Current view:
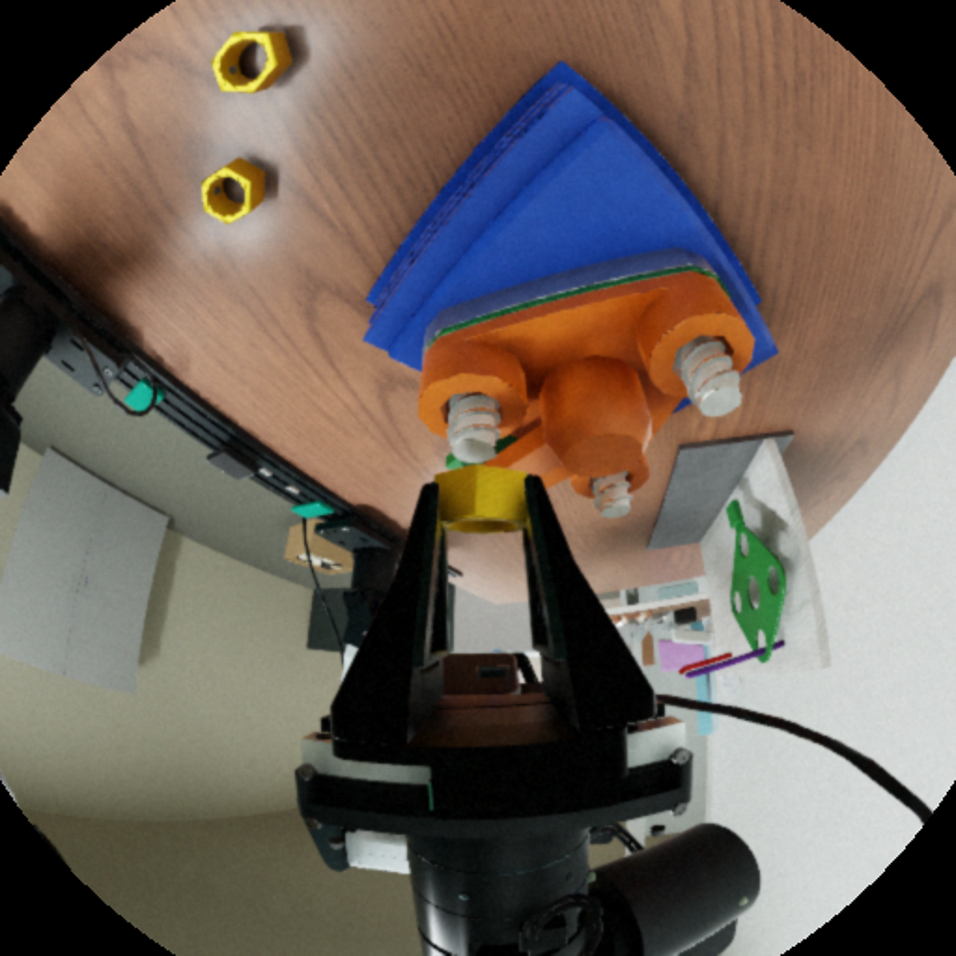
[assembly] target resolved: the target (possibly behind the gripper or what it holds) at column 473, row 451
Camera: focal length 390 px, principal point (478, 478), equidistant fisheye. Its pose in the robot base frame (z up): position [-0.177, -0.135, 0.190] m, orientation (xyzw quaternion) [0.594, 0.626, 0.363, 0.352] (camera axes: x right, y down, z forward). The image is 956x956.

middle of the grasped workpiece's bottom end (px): (482, 480)
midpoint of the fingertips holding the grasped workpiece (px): (481, 486)
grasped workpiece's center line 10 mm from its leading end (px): (482, 509)
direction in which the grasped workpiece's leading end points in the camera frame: [0.01, -0.95, 0.30]
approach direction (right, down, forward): [0.01, -0.87, 0.49]
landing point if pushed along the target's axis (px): (482, 446)
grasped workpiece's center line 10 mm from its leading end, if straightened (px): (482, 507)
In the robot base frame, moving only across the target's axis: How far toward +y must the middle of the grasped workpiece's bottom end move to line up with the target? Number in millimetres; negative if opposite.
-3
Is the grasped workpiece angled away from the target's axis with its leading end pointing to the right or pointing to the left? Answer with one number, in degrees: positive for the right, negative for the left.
0
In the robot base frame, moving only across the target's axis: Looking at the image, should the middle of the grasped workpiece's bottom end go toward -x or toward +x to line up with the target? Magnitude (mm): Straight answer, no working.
4 mm +x
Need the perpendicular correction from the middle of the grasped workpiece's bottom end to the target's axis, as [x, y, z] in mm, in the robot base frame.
[4.0, -3.2, 0.0]
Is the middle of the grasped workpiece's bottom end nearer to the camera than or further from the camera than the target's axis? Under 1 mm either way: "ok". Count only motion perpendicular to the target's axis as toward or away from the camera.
nearer
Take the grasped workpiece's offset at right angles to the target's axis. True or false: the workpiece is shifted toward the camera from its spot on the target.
True
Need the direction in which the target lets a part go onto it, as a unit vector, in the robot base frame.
[0.00, 0.00, -1.00]
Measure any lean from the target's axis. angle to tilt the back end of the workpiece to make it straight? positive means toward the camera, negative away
+12°
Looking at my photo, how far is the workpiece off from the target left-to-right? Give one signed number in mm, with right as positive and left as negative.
+3 mm
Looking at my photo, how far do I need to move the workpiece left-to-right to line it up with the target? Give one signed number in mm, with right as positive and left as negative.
-3 mm
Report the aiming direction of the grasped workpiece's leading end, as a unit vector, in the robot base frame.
[-0.21, -0.01, -0.98]
